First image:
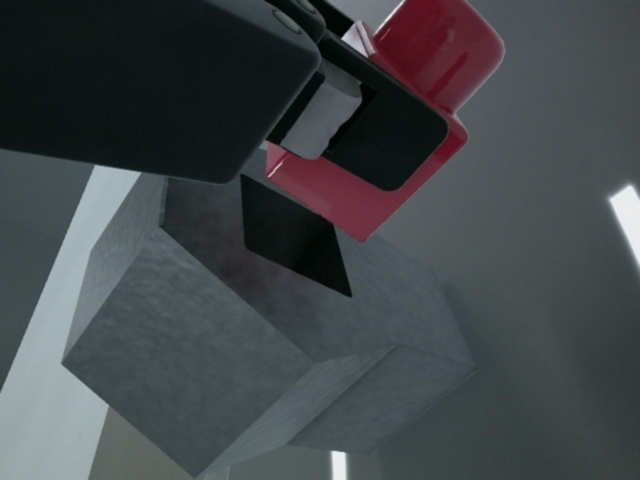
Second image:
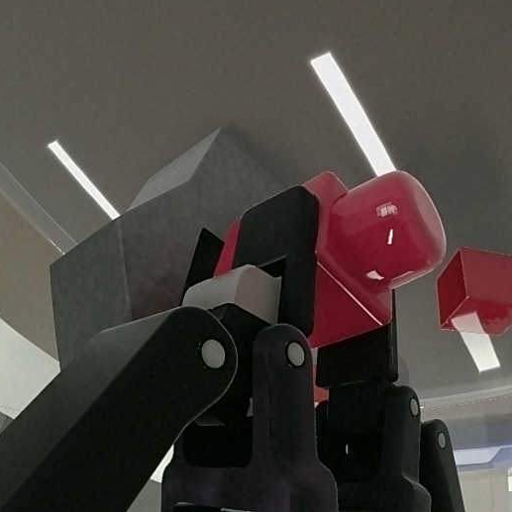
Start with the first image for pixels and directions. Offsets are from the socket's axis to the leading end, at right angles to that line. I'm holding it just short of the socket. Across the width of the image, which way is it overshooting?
To the left.
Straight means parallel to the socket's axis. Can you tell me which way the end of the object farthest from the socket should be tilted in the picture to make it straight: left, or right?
Left
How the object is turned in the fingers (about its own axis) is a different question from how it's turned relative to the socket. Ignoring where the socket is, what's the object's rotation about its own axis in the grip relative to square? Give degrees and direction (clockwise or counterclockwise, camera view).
10° clockwise
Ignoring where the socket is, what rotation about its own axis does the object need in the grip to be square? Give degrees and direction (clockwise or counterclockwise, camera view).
10° counterclockwise
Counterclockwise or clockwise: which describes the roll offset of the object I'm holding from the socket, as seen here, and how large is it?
Clockwise, 7°.
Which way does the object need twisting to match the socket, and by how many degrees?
Counterclockwise, 7°
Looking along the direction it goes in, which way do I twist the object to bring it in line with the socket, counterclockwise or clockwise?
Twist it 7° counterclockwise.
